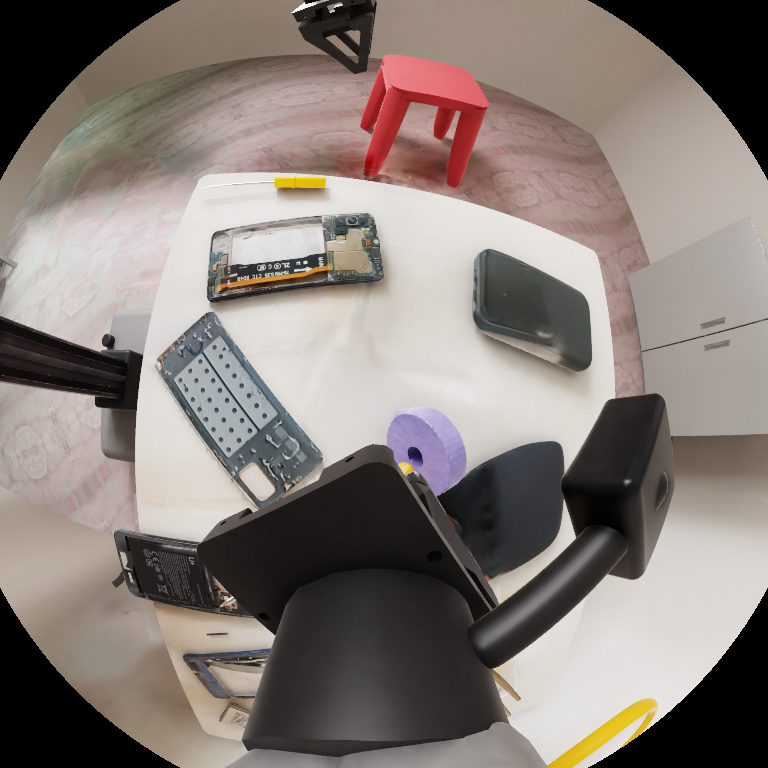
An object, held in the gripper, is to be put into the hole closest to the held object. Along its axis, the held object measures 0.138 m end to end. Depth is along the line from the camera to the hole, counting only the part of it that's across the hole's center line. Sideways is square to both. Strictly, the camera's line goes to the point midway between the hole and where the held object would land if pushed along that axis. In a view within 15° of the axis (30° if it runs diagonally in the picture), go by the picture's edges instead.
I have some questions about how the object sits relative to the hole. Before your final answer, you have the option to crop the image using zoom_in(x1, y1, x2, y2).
zoom_in(340, 420, 440, 520)
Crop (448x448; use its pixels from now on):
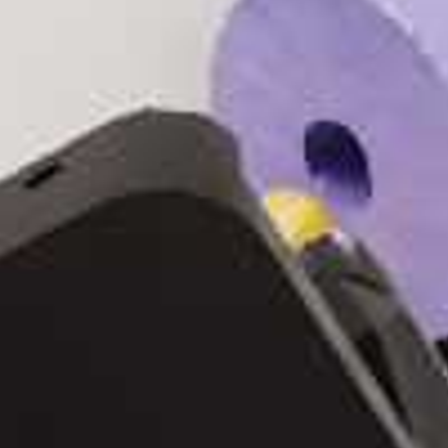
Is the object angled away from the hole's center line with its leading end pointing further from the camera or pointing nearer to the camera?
nearer
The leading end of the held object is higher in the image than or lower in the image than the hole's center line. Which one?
lower
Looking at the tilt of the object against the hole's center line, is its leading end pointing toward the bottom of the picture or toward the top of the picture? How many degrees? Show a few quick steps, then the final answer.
Leading end at [313, 216]
10 mm back along its center line: [261, 260]
If it were straight, that would be at [258, 244]
The difference has a component of 16.2 px toward the bottom of the picture
At about 7.44 px/mm, that's 16.2 / 7.44 = 2.2 mm
Its tail end leans asin(2.2 / 10) = 13° that way, so its leading end points toward the top of the picture
Final answer: up, 13°
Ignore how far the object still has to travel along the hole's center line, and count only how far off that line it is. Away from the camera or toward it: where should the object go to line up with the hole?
Toward it
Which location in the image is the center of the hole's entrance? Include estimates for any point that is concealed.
[336, 165]
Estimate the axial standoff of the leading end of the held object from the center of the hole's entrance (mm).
3.0 mm
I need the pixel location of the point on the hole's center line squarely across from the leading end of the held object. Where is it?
[320, 173]
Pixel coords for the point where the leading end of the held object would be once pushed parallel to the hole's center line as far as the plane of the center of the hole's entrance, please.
[329, 208]
